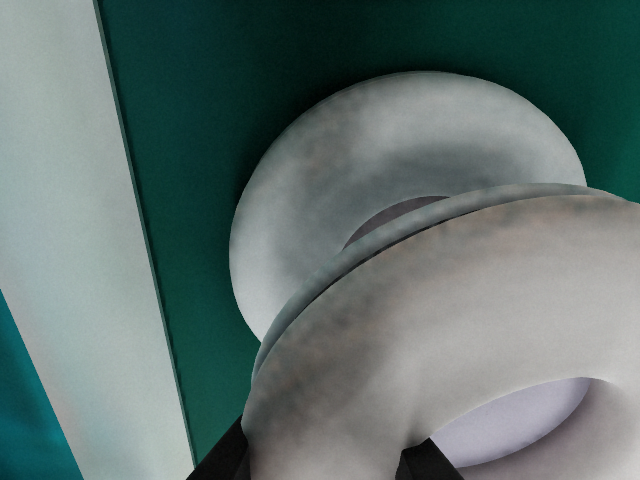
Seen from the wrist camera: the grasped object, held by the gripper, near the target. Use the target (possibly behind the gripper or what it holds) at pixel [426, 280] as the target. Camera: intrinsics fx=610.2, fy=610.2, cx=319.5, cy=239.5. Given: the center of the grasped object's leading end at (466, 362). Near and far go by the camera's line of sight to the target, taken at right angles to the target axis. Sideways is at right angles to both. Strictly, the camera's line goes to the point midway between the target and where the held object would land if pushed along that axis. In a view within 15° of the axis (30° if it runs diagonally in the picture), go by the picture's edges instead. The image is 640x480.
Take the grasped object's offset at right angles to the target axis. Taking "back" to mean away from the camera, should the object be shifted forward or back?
back
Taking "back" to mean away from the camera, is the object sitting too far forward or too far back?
too far forward
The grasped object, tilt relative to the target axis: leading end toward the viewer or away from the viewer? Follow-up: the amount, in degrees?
0°
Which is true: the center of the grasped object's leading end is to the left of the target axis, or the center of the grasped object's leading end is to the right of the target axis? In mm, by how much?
0.1 mm left
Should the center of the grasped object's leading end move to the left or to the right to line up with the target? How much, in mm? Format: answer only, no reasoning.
0.1 mm right
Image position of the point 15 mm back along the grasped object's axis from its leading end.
(496, 424)
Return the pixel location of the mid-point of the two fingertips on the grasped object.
(325, 436)
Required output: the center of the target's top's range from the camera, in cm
15.7 cm
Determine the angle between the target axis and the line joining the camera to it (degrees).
47
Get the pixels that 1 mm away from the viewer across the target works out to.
2.7
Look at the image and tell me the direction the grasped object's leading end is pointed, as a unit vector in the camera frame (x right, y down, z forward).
[-0.19, -0.62, 0.77]
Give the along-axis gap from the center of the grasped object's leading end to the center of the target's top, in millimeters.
32.3
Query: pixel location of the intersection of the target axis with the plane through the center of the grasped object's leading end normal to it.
(476, 381)
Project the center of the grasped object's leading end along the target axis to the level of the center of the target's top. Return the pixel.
(416, 262)
